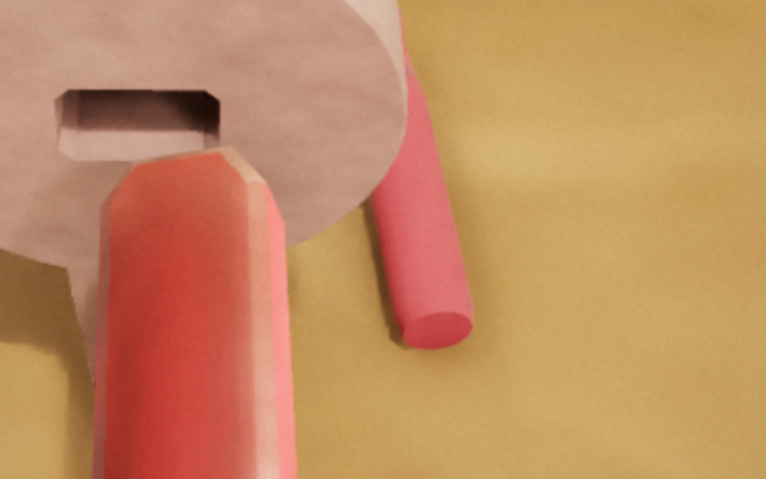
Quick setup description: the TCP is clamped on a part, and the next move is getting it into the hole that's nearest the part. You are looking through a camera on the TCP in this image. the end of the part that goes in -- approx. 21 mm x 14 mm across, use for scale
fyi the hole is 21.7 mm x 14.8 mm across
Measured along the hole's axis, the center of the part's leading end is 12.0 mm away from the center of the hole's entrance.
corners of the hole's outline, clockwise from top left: x=53, y=89, x=220, y=90, x=218, y=161, x=59, y=160
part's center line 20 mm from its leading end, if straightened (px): x=192, y=309

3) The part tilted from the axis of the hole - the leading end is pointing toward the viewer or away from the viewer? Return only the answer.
toward

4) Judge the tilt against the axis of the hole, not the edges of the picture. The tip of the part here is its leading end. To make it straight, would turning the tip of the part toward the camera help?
No

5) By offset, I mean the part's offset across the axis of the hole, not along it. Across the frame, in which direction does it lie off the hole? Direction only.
right

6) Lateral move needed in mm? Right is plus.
-7.2 mm
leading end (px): x=193, y=173
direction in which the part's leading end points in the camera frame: [0.01, -0.81, 0.59]
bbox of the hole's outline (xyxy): [53, 89, 220, 161]
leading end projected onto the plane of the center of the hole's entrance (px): x=193, y=100

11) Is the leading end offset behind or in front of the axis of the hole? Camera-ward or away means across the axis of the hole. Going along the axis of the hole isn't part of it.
in front

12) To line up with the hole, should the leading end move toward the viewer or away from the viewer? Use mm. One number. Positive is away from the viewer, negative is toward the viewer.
5.4

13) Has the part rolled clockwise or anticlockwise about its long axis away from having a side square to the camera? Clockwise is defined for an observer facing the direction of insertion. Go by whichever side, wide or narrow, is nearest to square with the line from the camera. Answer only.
anticlockwise

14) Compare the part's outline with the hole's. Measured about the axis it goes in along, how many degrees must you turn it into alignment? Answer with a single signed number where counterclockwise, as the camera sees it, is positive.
-15 degrees

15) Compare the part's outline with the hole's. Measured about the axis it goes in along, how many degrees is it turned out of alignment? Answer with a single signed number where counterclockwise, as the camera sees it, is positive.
+15 degrees
